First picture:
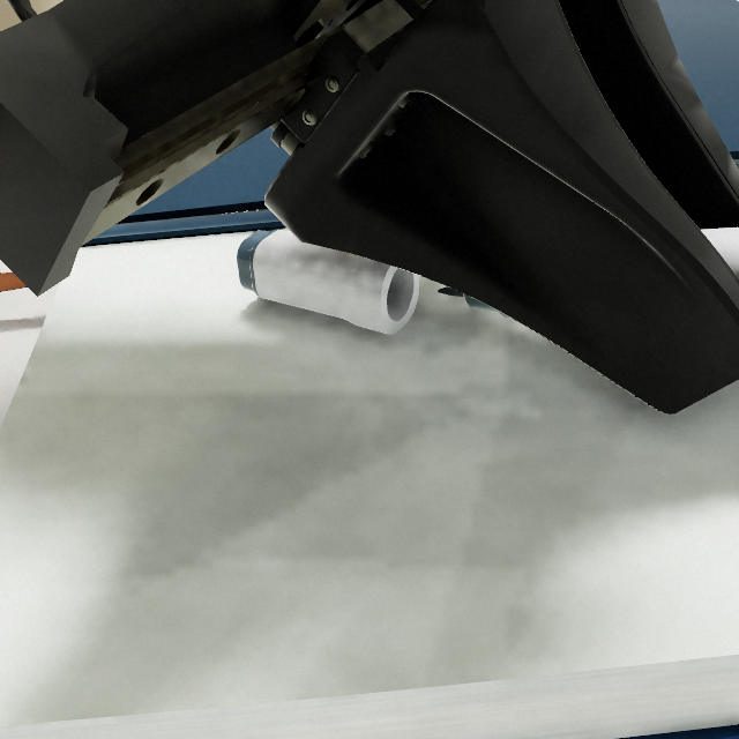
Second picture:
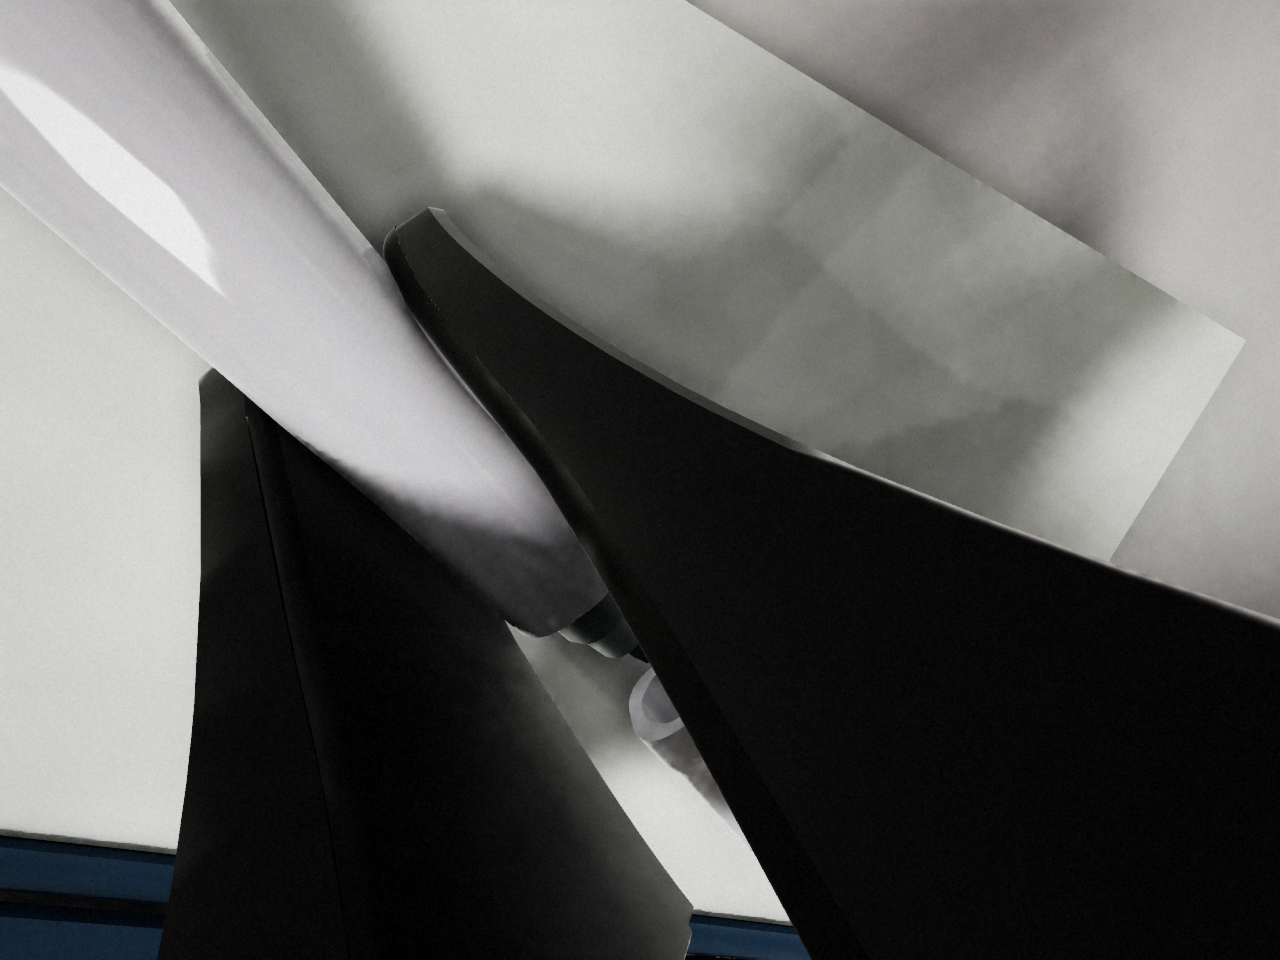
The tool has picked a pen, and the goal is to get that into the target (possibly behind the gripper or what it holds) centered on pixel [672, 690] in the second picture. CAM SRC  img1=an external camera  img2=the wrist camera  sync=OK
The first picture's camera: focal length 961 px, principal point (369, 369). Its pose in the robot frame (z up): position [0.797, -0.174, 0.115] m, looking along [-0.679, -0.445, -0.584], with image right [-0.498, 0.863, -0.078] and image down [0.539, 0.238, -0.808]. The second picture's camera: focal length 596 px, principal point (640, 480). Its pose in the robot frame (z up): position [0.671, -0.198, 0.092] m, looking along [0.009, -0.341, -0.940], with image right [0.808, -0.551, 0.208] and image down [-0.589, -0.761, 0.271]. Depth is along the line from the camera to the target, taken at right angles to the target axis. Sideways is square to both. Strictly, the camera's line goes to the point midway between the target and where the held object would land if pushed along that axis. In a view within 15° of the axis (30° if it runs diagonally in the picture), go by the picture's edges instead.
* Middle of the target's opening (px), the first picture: (400, 293)
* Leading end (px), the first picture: (438, 291)
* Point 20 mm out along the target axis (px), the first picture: (493, 314)
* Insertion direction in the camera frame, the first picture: [-0.86, -0.23, 0.45]
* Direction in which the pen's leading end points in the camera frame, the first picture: [-0.82, -0.02, 0.58]
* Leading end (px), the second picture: (647, 661)
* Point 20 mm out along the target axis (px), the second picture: (597, 600)
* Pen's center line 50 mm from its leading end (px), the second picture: (400, 408)
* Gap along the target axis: 8.8 mm
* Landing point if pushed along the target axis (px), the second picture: (679, 699)
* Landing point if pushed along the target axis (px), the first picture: (398, 282)

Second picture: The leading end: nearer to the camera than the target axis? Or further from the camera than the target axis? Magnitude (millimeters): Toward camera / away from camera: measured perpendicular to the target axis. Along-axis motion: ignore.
Nearer, 2.8 mm

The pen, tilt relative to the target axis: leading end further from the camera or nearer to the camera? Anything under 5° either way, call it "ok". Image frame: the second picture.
Further

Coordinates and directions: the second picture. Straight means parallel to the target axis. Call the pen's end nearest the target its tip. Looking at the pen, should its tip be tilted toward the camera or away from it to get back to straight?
toward
